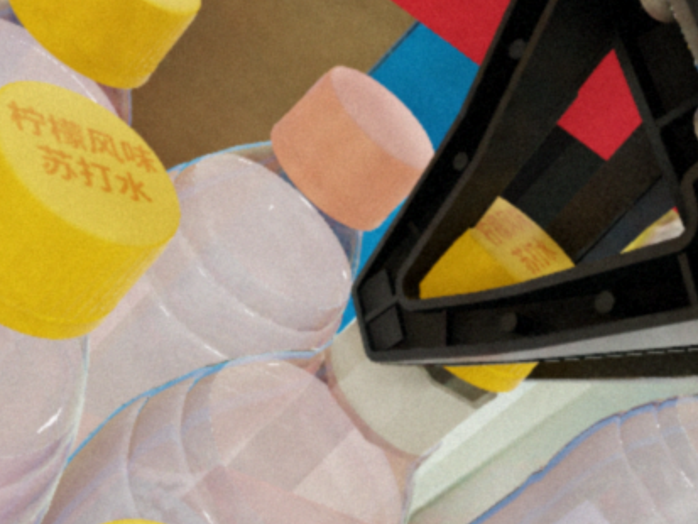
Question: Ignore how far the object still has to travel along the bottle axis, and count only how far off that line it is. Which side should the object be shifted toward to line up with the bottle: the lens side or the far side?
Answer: the lens side

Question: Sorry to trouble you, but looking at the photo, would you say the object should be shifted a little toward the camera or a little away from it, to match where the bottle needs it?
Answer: toward

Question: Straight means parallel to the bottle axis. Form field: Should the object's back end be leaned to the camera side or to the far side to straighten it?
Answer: The back end should be leaned 2° to the camera side.

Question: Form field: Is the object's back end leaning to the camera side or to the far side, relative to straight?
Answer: The back end leans 2° to the far side.

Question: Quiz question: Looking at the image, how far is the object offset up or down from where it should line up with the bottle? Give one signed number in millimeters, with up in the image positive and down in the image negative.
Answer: +2.4 mm

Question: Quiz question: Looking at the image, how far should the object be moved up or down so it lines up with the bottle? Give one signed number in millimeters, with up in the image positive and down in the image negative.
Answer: -2.4 mm

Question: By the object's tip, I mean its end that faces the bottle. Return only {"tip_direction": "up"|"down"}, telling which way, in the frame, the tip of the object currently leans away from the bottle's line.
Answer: {"tip_direction": "down"}

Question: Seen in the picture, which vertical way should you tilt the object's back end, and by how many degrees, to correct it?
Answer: Down, 6°
